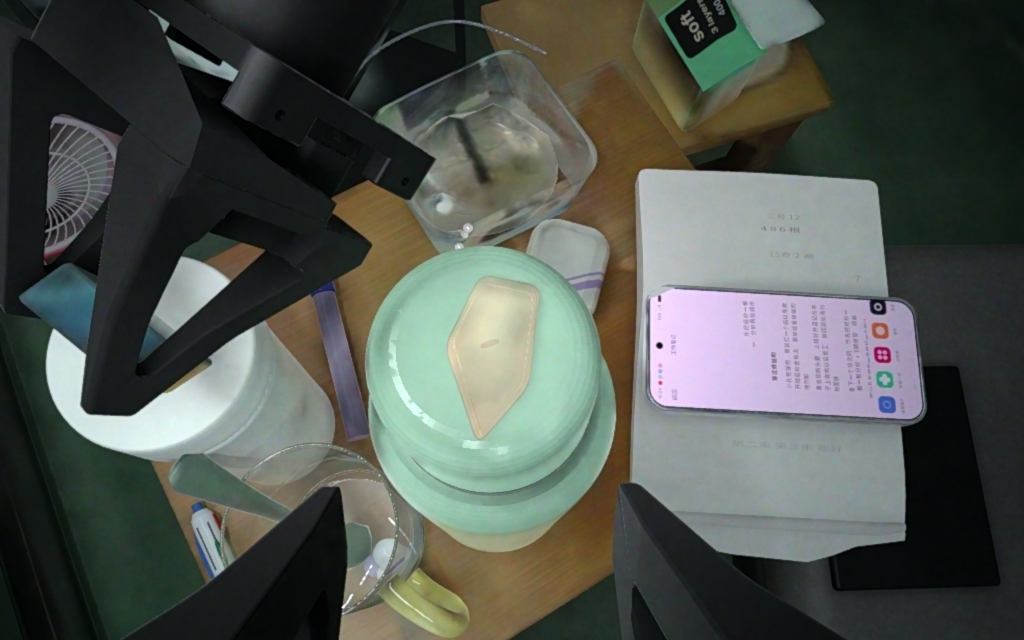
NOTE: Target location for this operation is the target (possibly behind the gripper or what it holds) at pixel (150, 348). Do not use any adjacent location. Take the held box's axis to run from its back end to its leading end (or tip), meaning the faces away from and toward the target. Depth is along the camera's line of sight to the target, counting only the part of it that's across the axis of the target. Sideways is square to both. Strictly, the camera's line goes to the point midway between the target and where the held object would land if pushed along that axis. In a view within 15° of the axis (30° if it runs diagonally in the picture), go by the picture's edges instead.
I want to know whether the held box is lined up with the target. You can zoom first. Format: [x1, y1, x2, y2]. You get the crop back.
[0, 150, 480, 630]
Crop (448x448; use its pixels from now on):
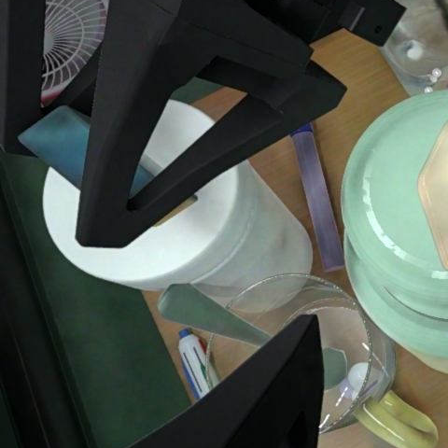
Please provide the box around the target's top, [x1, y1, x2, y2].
[42, 97, 235, 281]
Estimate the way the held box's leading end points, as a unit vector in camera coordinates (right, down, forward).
[0.13, 0.27, 0.95]
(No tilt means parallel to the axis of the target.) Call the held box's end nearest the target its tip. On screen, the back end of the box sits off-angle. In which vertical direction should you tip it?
Up
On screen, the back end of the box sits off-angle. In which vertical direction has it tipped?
Down
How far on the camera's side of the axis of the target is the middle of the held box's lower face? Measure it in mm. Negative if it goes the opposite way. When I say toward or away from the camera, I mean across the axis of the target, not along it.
14.3
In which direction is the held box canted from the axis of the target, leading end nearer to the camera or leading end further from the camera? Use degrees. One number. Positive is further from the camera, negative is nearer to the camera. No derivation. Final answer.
-8
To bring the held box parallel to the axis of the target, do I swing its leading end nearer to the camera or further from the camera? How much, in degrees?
further, 8°
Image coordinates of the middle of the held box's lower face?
(135, 179)
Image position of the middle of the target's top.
(140, 185)
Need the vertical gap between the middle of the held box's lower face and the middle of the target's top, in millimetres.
33.3 mm
